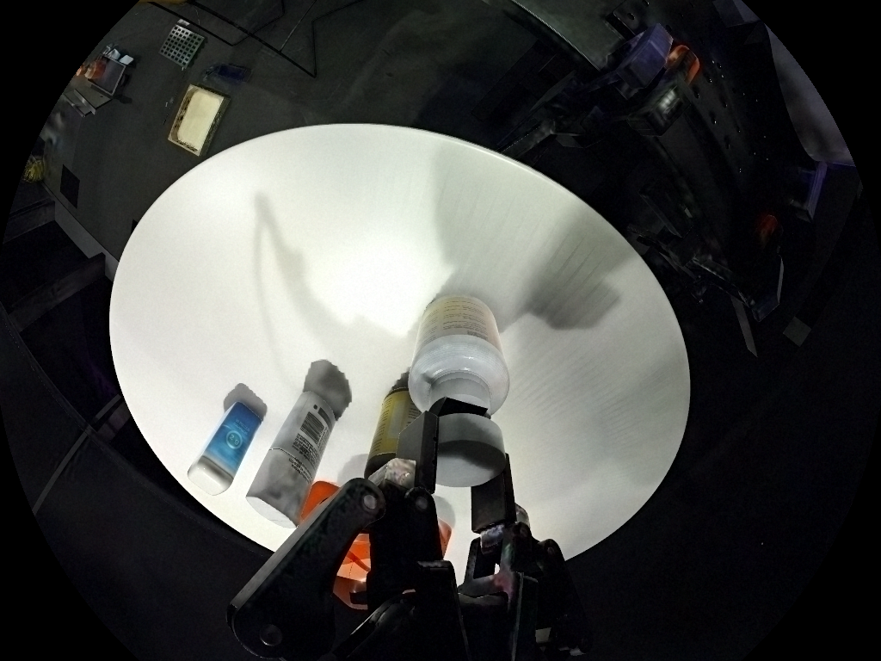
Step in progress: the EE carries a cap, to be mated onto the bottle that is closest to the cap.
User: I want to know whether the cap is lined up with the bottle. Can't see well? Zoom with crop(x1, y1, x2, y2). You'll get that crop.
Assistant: crop(410, 380, 540, 510)
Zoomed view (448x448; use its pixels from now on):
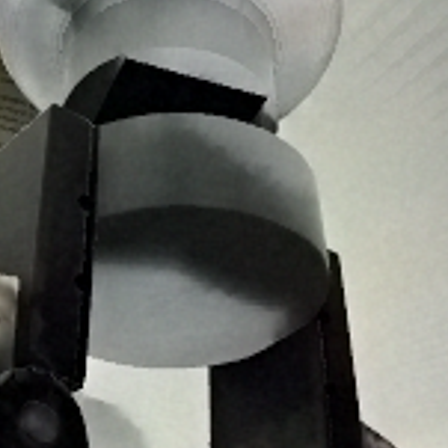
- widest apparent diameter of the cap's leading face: 291 px
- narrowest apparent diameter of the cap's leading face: 173 px
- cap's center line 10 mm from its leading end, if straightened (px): [173, 267]
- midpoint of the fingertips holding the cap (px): [158, 214]
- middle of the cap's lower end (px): [173, 209]
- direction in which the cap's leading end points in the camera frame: [0.03, -0.53, 0.85]
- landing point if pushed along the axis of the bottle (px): [172, 145]
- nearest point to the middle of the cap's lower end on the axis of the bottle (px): [170, 192]
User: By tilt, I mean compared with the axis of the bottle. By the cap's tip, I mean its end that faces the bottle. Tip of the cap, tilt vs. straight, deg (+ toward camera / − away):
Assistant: 4°
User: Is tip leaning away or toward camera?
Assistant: toward
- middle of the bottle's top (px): [169, 129]
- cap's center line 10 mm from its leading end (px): [174, 269]
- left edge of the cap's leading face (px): [28, 210]
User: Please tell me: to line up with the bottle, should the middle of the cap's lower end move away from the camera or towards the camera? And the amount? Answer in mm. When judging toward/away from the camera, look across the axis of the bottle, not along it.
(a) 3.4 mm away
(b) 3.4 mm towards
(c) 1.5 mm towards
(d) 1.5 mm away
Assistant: b
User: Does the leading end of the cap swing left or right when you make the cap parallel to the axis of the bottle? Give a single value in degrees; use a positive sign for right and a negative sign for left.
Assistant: 0
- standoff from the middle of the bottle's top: 12.1 mm
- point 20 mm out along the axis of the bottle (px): [170, 238]
